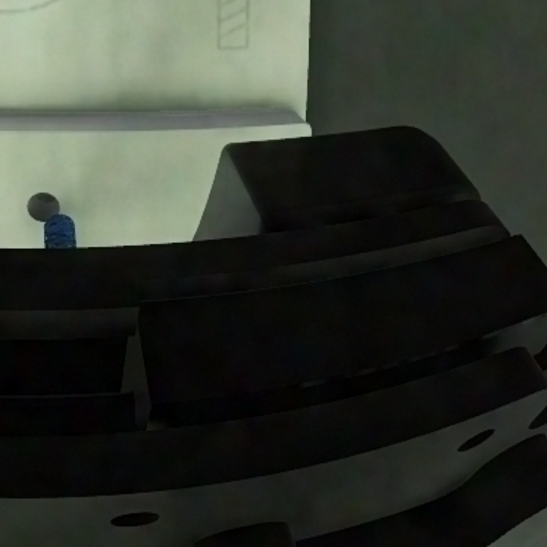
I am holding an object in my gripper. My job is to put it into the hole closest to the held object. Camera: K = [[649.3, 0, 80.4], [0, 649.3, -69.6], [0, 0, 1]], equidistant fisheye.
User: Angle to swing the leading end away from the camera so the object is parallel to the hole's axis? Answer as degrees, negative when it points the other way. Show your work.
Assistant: Leading end at [59, 225]
10 mm back along its center line: [60, 245]
If it were straight, that would be at [56, 242]
The difference has a component of 2.7 px farther from the camera
At about 3.33 px/mm, that's 2.7 / 3.33 = 0.8 mm
Its tail end leans asin(0.8 / 10) = 5° that way, so its leading end points closer to the camera
Final answer: 5
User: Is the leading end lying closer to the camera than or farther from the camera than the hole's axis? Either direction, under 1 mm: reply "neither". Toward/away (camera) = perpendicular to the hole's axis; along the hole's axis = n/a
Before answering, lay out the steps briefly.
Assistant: Leading end at [59, 225], hole at [43, 207]
Gap along the axis ≈ 5.4 mm
Pushed straight in, it lands at [60, 217]
Its miss has a component of 7.0 px farther from the camera
Scale that way ≈ 3.17 px/mm
Offset = 7.0 / 3.17 = 2.2 mm
Final answer: Farther
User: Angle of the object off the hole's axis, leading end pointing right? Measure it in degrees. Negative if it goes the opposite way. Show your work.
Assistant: Leading end at [59, 225]
10 mm back along its center line: [60, 245]
If it were straight, that would be at [56, 242]
The difference has a component of 3.6 px right
At about 3.9 px/mm, that's 3.6 / 3.9 = 0.9 mm
Its tail end leans asin(0.9 / 10) = 5° that way, so its leading end points left
Final answer: -5
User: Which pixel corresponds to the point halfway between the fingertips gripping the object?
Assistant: [59, 270]
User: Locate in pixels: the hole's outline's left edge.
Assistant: [27, 204]
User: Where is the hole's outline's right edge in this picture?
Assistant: [59, 210]
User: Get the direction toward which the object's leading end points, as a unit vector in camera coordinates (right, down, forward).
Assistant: [-0.05, -0.09, 0.99]
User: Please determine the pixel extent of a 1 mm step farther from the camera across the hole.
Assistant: 3.2
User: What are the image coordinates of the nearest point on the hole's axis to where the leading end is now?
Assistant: [41, 215]
